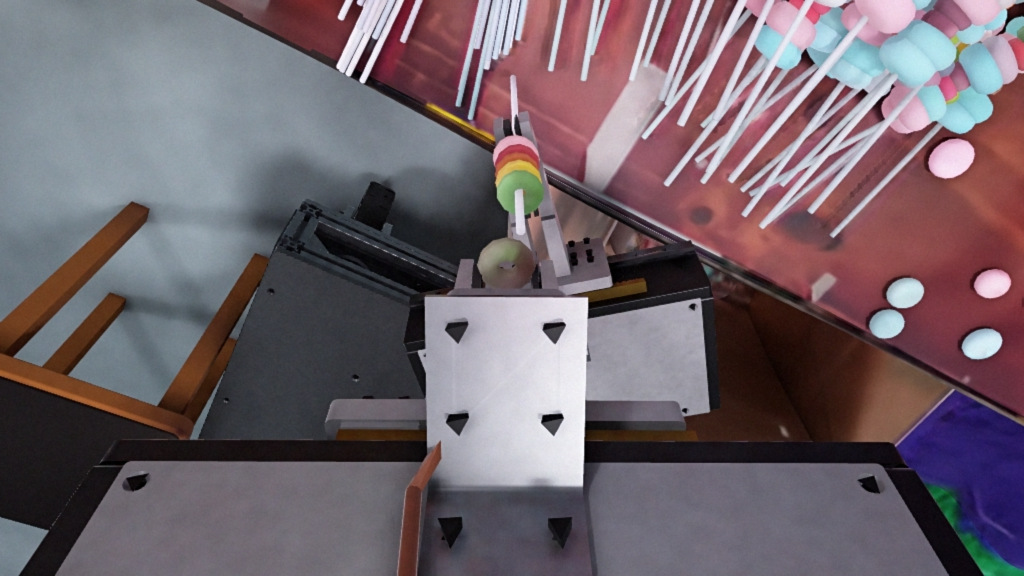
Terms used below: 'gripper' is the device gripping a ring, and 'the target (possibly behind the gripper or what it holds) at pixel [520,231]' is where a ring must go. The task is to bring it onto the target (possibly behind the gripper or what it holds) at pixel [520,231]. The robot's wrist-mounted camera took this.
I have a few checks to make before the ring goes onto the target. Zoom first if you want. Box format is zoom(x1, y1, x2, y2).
zoom(470, 220, 570, 320)
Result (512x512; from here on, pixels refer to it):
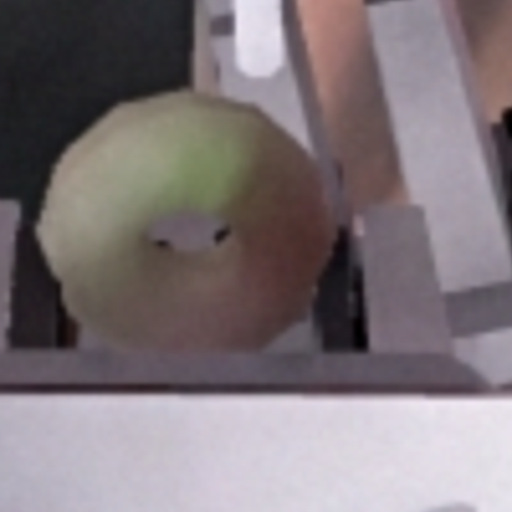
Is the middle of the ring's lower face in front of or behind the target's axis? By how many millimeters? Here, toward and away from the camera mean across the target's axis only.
behind, 0.3 mm
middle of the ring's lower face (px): (187, 198)
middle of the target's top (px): (258, 59)
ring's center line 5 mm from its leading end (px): (187, 241)
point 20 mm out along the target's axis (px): (261, 216)
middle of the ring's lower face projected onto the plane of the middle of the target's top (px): (189, 63)
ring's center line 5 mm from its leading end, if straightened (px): (187, 240)
